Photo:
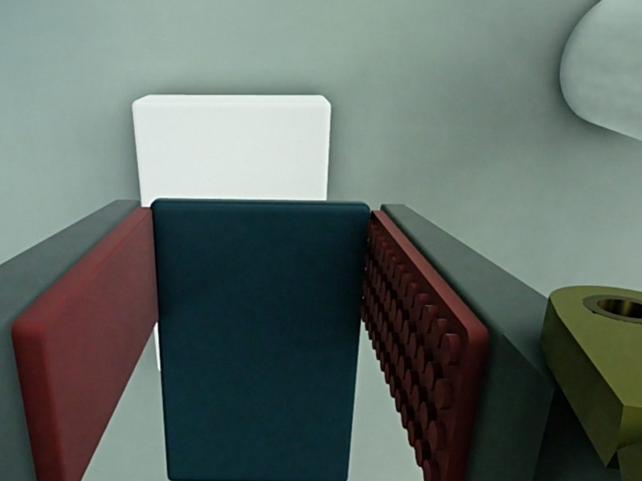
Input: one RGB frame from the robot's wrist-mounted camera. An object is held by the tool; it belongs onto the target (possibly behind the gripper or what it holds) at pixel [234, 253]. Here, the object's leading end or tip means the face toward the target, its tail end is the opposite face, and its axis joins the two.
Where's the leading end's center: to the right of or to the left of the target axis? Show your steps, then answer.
Leading end at [259, 348], target at [234, 253]
Gap along the axis ≈ 94.6 mm
Pushed straight on, it lands at [264, 218]
Its miss has a component of 25.4 px to the right
Scale that way ≈ 2.74 px/mm
Offset = 25.4 / 2.74 = 9.3 mm
Final answer: right
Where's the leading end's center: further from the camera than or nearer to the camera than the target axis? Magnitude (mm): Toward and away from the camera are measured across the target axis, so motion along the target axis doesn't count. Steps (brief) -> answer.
Leading end at [259, 348], target at [234, 253]
Gap along the axis ≈ 94.6 mm
Pushed straight on, it lands at [264, 218]
Its miss has a component of 37.4 px nearer to the camera
Scale that way ≈ 2.63 px/mm
Offset = 37.4 / 2.63 = 14.2 mm
Final answer: nearer, 14.2 mm
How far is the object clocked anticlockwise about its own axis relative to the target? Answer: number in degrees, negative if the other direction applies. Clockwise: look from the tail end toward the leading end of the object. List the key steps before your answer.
Across its leading end, its midline runs from [162, 346] to [355, 349]
Matched to the target, that would run from [162, 348] to [355, 348]
So it's rolled about 1° clockwise
Final answer: -1
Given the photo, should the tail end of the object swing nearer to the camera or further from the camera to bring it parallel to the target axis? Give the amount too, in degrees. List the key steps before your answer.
Leading end at [259, 348]
10 mm back along its center line: [258, 370]
If it were straight, that would be at [258, 373]
The difference has a component of 3.0 px nearer to the camera
At about 4.46 px/mm, that's 3.0 / 4.46 = 0.7 mm
Its tail end leans asin(0.7 / 10) = 4° that way, so its leading end points further from the camera
Final answer: further, 4°
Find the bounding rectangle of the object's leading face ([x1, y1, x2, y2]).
[153, 196, 367, 471]
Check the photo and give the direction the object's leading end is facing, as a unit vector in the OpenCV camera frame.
[0.00, -0.38, 0.93]
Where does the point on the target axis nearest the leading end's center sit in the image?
[209, 400]
